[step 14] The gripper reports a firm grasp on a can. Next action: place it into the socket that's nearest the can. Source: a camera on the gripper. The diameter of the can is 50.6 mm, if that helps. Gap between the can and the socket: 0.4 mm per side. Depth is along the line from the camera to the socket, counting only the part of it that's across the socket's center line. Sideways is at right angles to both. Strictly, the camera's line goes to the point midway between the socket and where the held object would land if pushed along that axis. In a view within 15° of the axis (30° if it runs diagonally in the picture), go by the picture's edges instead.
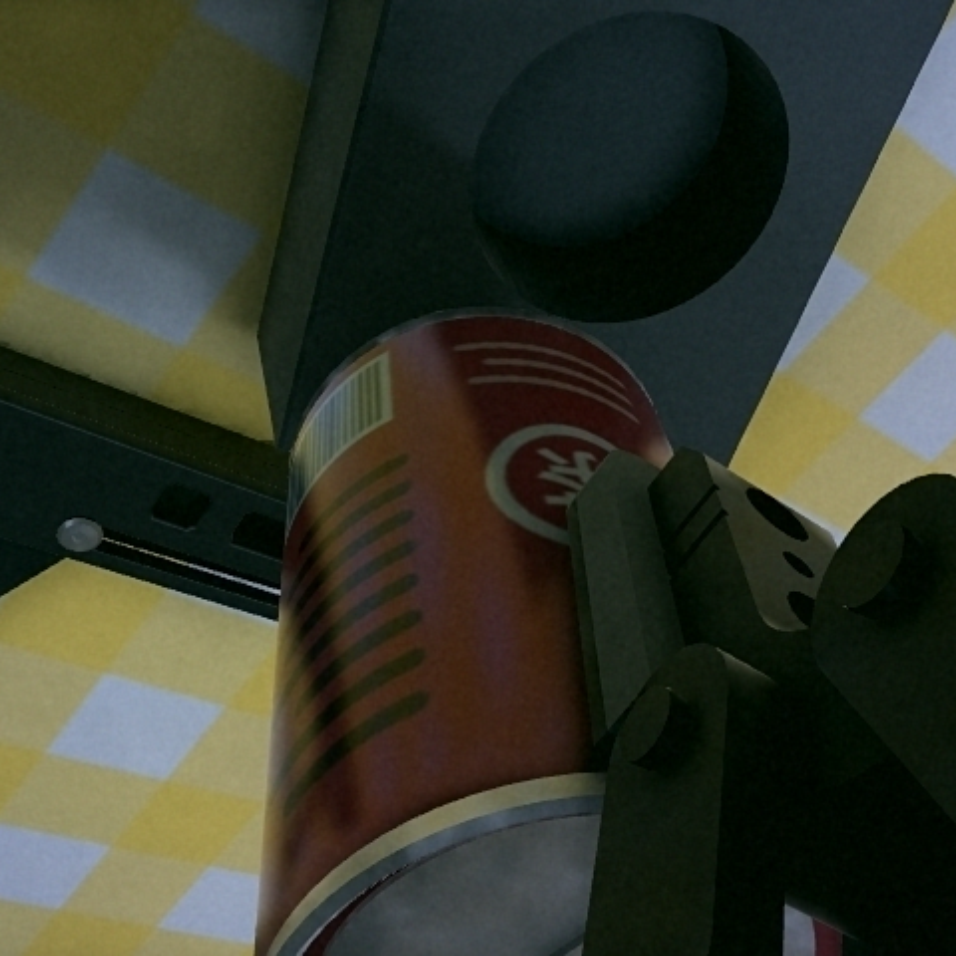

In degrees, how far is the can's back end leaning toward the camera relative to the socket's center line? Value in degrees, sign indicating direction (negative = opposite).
10

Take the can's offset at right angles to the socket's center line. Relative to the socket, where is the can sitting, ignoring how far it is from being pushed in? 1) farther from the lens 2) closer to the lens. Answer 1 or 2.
1

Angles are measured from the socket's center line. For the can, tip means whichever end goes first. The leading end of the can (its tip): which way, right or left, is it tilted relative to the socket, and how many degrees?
Right, 3°

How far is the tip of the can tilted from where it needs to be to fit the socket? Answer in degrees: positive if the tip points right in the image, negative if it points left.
+3°

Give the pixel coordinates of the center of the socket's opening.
(633,179)

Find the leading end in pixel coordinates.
(479,472)

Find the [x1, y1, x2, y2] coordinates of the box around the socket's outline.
[469, 10, 789, 323]

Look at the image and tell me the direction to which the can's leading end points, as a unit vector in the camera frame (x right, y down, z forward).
[-0.15, -0.52, 0.84]

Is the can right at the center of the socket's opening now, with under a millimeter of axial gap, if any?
No

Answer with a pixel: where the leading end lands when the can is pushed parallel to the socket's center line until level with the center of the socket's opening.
(426,325)
